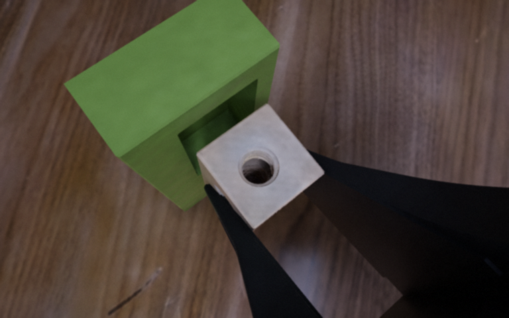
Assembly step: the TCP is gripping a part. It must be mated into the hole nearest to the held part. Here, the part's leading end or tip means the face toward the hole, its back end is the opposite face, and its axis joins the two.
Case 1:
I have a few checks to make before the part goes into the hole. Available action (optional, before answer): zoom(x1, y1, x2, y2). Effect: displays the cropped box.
zoom(130, 40, 340, 250)
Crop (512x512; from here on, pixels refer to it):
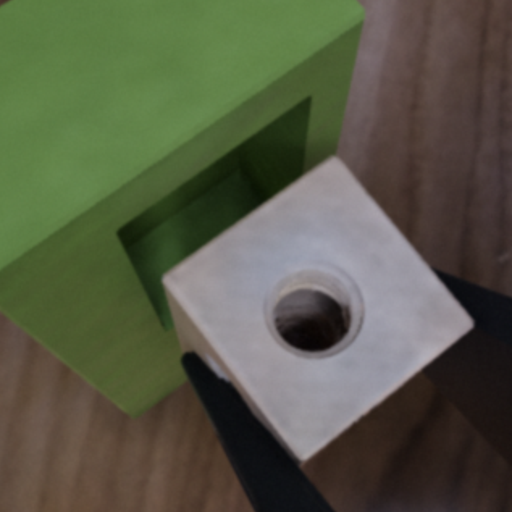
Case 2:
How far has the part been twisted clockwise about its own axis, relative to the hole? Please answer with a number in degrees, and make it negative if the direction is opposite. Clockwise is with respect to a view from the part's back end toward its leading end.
+2
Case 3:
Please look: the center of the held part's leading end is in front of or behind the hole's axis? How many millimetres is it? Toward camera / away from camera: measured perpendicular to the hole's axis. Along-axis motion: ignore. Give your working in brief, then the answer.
Leading end at (245, 273), hole at (225, 235)
Gap along the axis ≈ 5.7 mm
Pushed straight in, it lands at (225, 246)
Its miss has a component of 8.7 px away from the viewer
Scale that way ≈ 1.59 px/mm
Offset = 8.7 / 1.59 = 5.5 mm
So: Behind, 5.5 mm
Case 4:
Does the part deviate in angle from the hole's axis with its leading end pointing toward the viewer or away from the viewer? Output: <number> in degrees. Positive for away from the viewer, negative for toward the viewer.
-1
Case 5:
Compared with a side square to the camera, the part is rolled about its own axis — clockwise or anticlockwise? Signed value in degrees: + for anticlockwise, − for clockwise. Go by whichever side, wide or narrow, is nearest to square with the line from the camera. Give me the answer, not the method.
-10
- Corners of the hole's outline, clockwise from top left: (115, 231), (312, 93), (294, 238), (165, 332)
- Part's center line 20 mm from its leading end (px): (321, 368)
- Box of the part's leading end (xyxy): [158, 151, 335, 359]
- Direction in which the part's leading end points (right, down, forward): [-0.62, -0.77, 0.15]
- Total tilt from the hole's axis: 1°
